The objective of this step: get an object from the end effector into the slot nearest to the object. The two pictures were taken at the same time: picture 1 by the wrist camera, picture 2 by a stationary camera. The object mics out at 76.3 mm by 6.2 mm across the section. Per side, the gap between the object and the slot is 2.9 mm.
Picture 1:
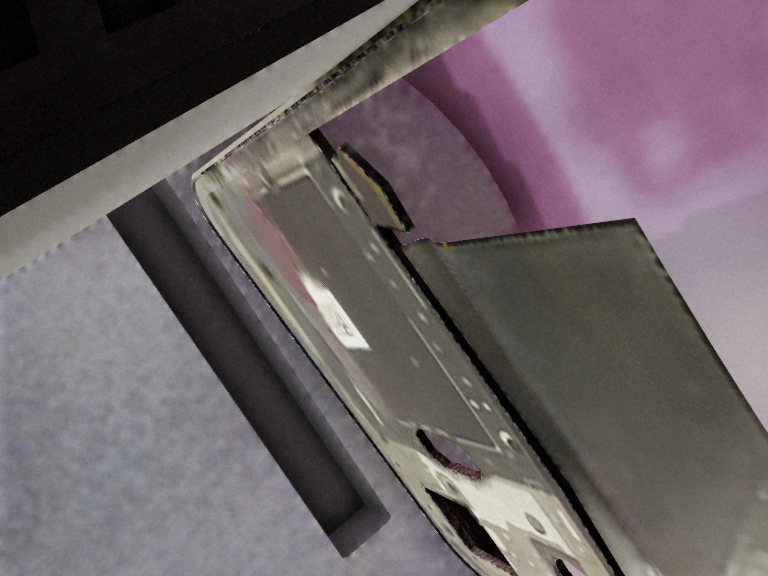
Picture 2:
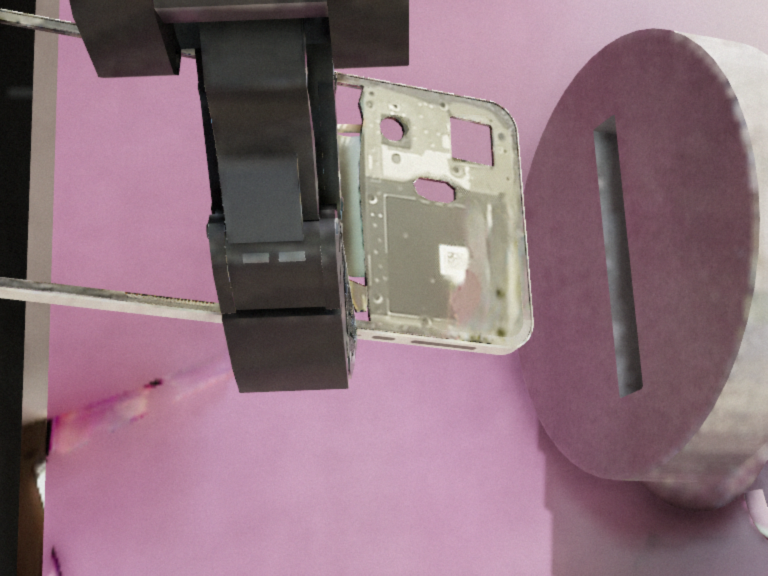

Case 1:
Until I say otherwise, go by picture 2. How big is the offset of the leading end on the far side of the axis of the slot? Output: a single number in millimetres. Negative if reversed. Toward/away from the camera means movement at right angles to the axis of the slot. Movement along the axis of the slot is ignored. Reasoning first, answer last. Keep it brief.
Picture 2: leading end at (521, 228), slot at (617, 253)
Picture 1: leading end at (348, 381), slot at (247, 361)
Let g be the gap along the axis, d the offset away from picture 2's camera, and s the offset downward in picture 2
s ≈ -4.3 mm
In picture 2 it looks 27.5 mm out along the axis: 0.85 g + 0.52 d = 27.5
In picture 1 it looks 15.4 mm out along the axis: 0.24 g + 0.92 d - 0.32 s = 15.4
Solving: g = 27.4 mm, d = 8.1 mm
=> 8.1
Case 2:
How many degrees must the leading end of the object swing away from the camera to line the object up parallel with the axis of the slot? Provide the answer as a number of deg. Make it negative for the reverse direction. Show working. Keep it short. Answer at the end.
If it were straight, the object would be seen about 62° from end-on
It's seen about 63° from end-on
Its rear end leans 63 - 62 = 1° further from the camera, so its leading end points nearer to the camera
=> 1
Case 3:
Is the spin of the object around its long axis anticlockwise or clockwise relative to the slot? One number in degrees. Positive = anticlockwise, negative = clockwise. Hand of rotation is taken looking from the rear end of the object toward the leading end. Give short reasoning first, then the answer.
Across its leading end, its midline runs from (512, 121) to (530, 341)
Matched to the slot, that would run from (516, 118) to (526, 343)
So it's rolled about 4° anticlockwise
=> 4
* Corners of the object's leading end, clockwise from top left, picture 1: (195, 209), (230, 184), (479, 529), (453, 556)
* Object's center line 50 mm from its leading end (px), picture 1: (544, 424)
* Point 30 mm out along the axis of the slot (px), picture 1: (298, 366)
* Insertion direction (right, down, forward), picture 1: [-0.40, 0.06, 0.91]
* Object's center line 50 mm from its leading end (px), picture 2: (358, 203)
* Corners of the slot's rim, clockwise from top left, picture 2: (593, 129), (614, 113), (643, 388), (619, 398)
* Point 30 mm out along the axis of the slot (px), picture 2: (524, 243)
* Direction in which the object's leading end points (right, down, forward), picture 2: [0.92, 0.12, 0.38]
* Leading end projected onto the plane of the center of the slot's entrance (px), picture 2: (604, 237)
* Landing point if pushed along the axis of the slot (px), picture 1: (295, 373)
